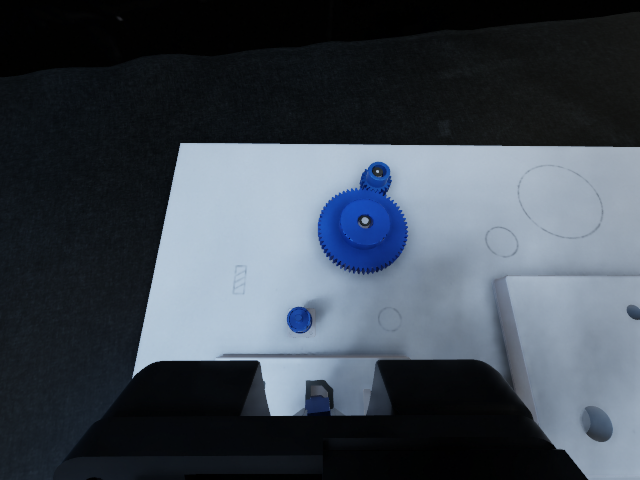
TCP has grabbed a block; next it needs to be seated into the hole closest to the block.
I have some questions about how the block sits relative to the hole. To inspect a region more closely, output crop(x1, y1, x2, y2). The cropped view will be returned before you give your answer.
crop(270, 370, 370, 470)
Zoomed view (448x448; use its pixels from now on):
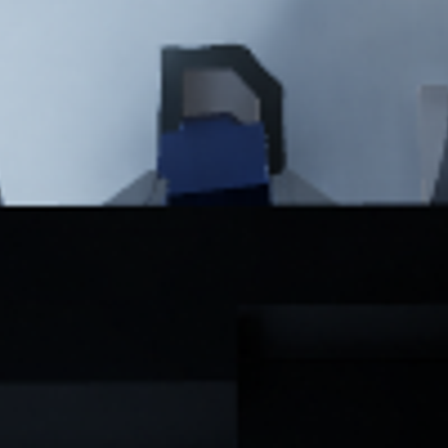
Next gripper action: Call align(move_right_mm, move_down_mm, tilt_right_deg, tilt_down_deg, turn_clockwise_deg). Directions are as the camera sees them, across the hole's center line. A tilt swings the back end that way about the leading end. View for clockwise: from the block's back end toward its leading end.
align(0.0, -2.8, 1, -12, 0)
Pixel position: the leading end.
[221, 184]
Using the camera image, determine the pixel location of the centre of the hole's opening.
[221, 152]
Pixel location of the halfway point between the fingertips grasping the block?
[214, 207]
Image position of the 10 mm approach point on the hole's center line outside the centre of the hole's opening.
[221, 167]
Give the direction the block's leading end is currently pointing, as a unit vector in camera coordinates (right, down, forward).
[0.00, 0.14, 0.99]
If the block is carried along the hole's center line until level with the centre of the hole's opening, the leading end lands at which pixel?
[220, 177]
